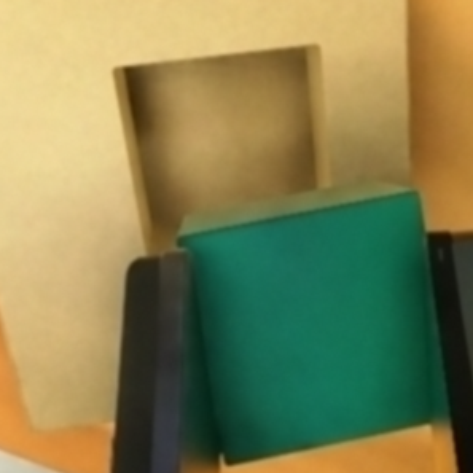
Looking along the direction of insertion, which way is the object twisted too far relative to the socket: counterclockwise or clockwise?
counterclockwise

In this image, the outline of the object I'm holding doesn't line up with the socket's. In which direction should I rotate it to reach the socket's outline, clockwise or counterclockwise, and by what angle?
Clockwise, 4°.

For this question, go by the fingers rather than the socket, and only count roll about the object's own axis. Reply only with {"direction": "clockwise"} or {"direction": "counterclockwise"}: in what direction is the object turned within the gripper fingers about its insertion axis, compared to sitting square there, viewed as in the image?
{"direction": "counterclockwise"}

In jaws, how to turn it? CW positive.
+5°

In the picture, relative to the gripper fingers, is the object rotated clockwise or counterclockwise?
It's rotated counterclockwise.

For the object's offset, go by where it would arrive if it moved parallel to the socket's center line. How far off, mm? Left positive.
-4.5 mm

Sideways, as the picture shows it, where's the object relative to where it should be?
Too far right

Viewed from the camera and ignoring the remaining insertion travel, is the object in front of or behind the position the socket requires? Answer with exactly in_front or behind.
behind

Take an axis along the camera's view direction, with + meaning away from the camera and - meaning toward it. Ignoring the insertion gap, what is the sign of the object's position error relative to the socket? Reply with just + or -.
+

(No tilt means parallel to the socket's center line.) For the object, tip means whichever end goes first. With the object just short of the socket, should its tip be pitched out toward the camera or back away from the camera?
Out toward the camera
